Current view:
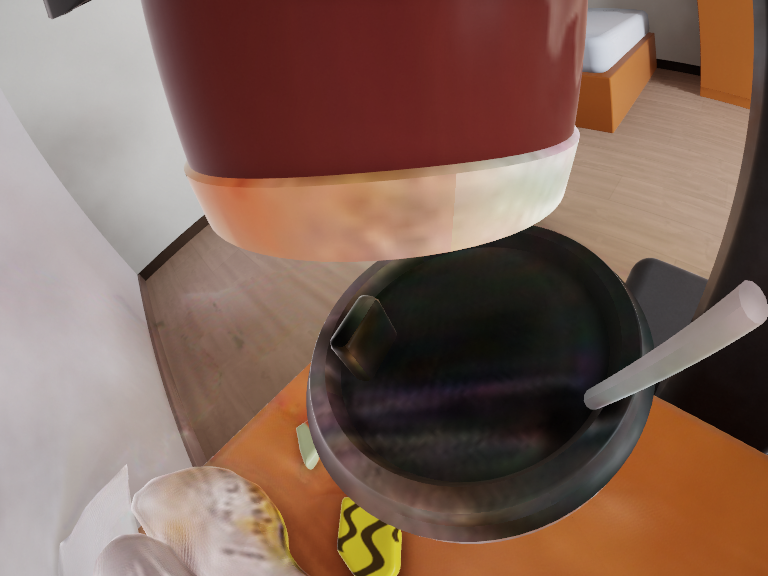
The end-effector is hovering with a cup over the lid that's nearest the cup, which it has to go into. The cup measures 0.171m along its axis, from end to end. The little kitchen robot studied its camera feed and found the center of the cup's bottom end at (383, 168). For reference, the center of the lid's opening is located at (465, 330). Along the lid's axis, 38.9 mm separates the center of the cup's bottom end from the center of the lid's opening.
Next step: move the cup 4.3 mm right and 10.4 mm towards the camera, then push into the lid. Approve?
No. Tilt the cup's rear end 16° left and 5° towards the camera, pivoting on its leading end. Then make that move, and slide it straight in.
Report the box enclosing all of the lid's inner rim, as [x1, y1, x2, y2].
[325, 230, 620, 484]
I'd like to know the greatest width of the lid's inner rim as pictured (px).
300
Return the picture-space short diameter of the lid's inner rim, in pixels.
248
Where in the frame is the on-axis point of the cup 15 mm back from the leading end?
(375, 87)
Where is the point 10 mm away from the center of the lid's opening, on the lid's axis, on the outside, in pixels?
(456, 302)
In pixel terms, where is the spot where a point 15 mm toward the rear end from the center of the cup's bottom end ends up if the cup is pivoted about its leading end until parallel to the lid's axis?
(351, 95)
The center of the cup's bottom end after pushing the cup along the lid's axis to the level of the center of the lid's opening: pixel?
(437, 304)
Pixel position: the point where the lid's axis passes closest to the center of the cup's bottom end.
(416, 184)
